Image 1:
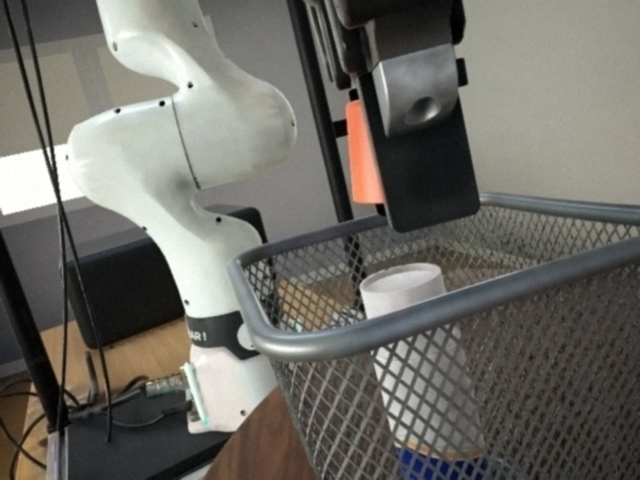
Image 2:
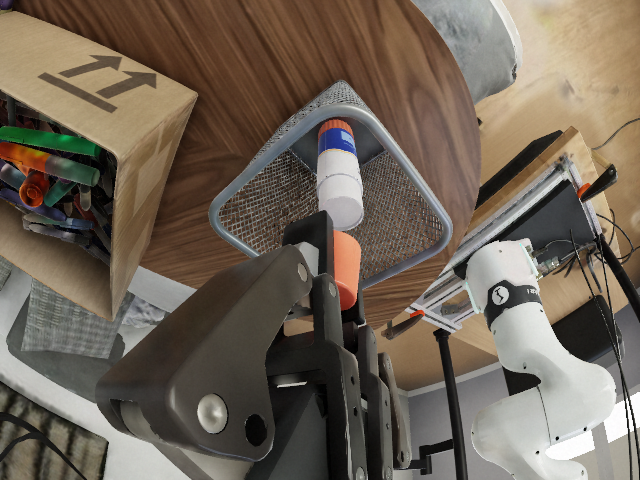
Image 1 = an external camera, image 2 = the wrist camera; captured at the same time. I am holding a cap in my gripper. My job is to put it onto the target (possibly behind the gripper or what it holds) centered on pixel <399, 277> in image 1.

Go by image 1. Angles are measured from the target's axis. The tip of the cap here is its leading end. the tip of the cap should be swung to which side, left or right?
right
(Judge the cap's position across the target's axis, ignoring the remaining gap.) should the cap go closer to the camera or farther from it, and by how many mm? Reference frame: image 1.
closer to the camera, 1 mm
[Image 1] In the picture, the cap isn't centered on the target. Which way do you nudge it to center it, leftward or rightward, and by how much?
Leftward, 6 mm
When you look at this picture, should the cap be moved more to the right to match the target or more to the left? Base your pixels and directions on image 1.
left
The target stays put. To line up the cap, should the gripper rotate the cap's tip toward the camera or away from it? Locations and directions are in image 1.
Rotate the tip 2° away from the camera.
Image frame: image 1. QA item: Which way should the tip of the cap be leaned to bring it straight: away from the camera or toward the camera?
The tip should be leaned 2° away from the camera.
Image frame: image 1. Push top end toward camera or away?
toward
